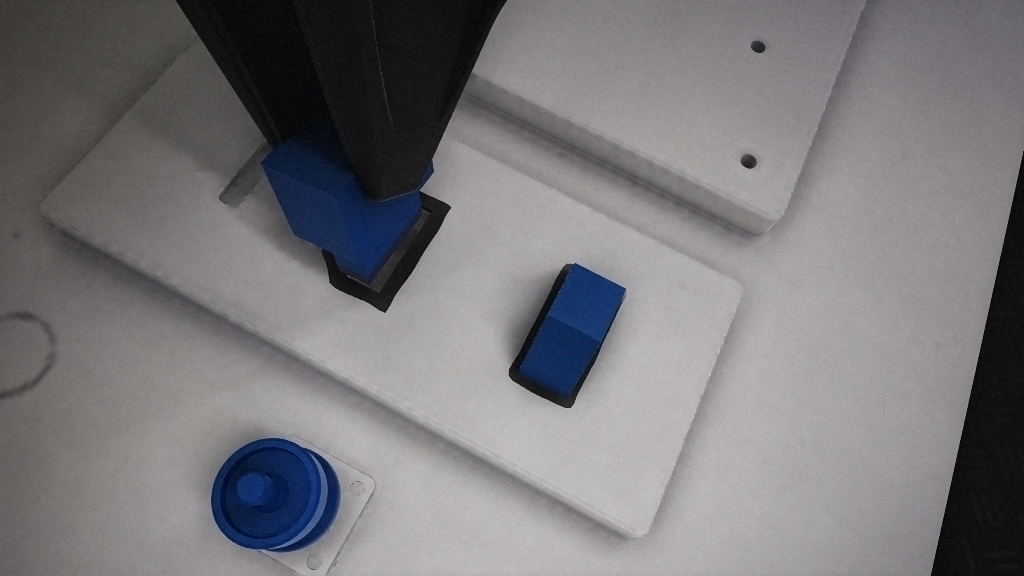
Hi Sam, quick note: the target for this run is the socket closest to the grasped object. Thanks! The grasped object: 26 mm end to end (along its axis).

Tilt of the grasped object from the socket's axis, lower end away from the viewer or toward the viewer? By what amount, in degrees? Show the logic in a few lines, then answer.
If it were straight, the grasped object would be seen about 26° from end-on
It's seen about 37° from end-on
Its upper end leans 37 - 26 = 11° away from the viewer, so its lower end points toward the viewer
Answer: toward, 11°
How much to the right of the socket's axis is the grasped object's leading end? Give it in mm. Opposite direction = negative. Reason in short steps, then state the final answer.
Lower end at [377, 239], socket at [382, 238]
Gap along the axis ≈ 4.3 mm
Pushed straight in, it lands at [379, 249]
Its miss has a component of 4.9 px to the left
Scale that way ≈ 5.72 px/mm
Offset = 4.9 / 5.72 = 0.9 mm
Answer: -0.9
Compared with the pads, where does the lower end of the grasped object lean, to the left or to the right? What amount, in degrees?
0°
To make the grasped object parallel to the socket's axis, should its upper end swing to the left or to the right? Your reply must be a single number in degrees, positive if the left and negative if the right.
-2
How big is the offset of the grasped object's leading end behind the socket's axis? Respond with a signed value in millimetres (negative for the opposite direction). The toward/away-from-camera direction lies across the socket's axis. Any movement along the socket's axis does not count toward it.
-2.1
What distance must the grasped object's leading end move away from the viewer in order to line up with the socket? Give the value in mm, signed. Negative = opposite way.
2.1
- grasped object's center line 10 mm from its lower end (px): [366, 202]
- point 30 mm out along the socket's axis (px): [363, 142]
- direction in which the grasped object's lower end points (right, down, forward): [-0.02, 0.51, 0.86]
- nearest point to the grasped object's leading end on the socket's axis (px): [380, 227]
